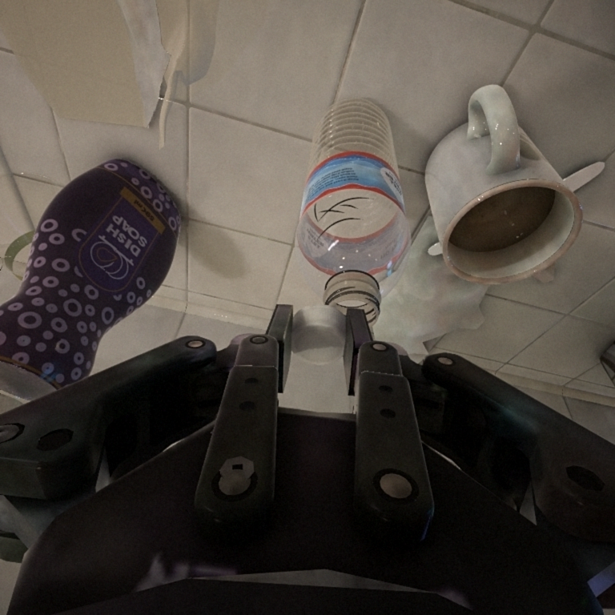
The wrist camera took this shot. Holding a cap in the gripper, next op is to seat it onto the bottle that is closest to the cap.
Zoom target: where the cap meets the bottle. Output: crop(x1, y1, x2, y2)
crop(270, 240, 460, 430)
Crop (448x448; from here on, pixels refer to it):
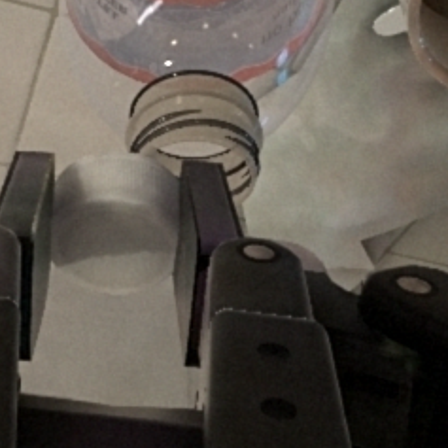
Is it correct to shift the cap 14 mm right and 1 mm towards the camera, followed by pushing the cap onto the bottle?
Not yet. Tilt the cap's tail end 8° away from the camera, pivoting on its leading end. Then make that move, and push it straight on.
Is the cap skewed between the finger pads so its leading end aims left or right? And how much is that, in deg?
Right, 1°
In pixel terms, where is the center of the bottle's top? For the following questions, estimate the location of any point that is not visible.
(193,180)
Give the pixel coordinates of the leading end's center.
(118,202)
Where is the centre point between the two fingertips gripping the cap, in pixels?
(117,205)
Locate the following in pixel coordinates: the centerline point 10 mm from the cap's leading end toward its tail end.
(115,239)
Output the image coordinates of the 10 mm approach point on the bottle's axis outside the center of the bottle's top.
(193,221)
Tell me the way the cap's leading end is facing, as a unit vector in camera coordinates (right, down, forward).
[0.08, -0.65, 0.76]
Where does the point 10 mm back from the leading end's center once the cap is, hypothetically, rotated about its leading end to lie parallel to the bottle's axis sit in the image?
(115,244)
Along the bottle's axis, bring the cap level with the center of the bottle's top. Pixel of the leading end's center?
(119,182)
